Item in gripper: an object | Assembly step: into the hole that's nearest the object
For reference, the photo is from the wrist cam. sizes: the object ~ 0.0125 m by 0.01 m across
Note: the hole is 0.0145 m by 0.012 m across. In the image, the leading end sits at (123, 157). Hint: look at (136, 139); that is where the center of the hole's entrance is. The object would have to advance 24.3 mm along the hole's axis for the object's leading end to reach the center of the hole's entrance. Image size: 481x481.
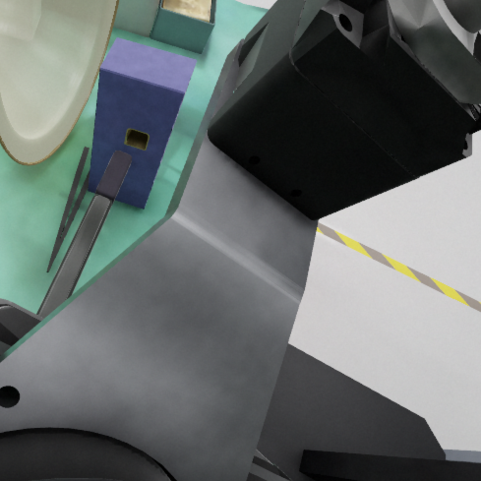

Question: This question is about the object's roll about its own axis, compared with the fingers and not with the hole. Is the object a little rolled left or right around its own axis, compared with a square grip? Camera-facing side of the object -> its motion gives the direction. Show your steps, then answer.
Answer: Across its leading end, its midline runs from (114, 153) to (131, 160)
Square in the fingers, that would run from (115, 152) to (130, 162)
So it's rolled about 14° left
=> Left
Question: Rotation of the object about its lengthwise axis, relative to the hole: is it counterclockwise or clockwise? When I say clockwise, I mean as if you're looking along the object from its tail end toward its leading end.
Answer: Clockwise
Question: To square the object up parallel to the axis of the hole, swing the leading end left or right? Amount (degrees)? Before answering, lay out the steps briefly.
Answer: Leading end at (123, 157)
50 mm back along its center line: (96, 214)
If it were straight, that would be at (97, 215)
The difference has a component of 1.4 px left
At about 1.7 px/mm, that's 1.4 / 1.7 = 0.8 mm
Its tail end leans asin(0.8 / 50) = 1° that way, so its leading end points right
=> 1 deg left
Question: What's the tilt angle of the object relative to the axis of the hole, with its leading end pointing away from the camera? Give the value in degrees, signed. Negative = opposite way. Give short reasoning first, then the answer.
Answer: If it were straight, the object would be seen about 43° from end-on
It's seen about 42° from end-on
Its tail end leans 43 - 42 = 1° toward the camera, so its leading end points away from the camera
=> 1
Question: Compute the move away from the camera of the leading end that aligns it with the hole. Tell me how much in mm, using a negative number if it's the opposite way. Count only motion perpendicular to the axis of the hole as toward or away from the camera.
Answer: 3.8
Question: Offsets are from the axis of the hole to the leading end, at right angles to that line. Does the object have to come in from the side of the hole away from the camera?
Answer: No
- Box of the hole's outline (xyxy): [125, 128, 148, 149]
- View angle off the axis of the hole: 40 deg
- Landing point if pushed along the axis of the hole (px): (133, 132)
